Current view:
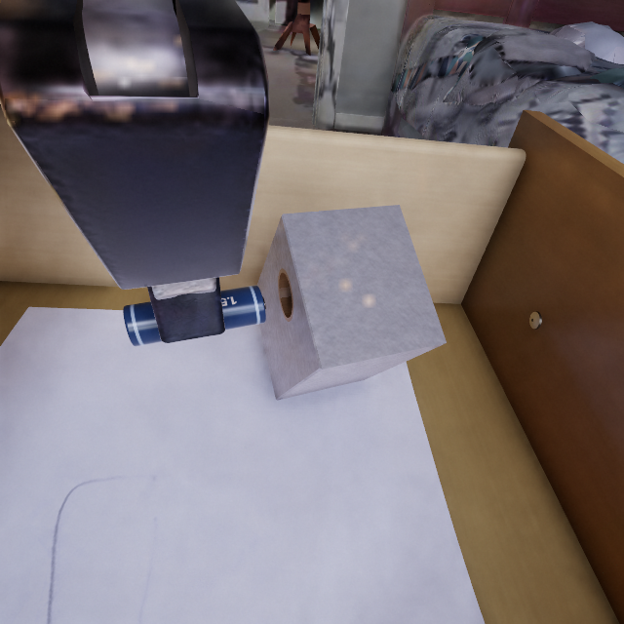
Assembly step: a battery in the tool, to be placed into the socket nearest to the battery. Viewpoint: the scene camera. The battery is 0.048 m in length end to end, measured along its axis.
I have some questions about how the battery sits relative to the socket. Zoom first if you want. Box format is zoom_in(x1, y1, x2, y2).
zoom_in(60, 210, 310, 460)
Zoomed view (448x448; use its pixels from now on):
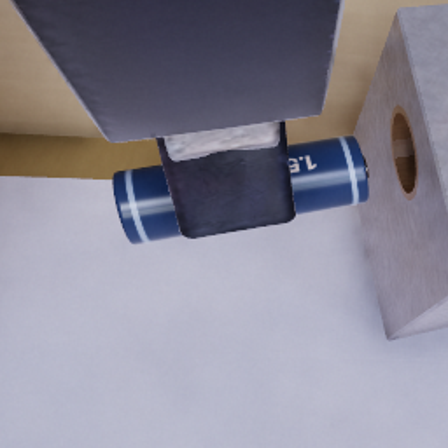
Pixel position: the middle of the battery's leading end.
(366, 168)
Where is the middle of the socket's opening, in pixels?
(403, 153)
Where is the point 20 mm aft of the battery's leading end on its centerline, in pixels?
(270, 186)
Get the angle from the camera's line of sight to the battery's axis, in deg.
82
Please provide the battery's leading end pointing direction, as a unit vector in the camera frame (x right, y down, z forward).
[0.95, -0.18, 0.25]
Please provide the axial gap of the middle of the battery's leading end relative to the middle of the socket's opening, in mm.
8
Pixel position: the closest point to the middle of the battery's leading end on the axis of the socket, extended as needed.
(365, 159)
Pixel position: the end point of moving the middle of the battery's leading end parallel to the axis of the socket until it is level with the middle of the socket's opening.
(404, 163)
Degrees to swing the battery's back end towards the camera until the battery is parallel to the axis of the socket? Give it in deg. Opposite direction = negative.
4
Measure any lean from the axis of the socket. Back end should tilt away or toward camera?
toward
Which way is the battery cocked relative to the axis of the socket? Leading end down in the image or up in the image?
Up
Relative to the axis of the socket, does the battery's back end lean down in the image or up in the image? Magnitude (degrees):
2° down
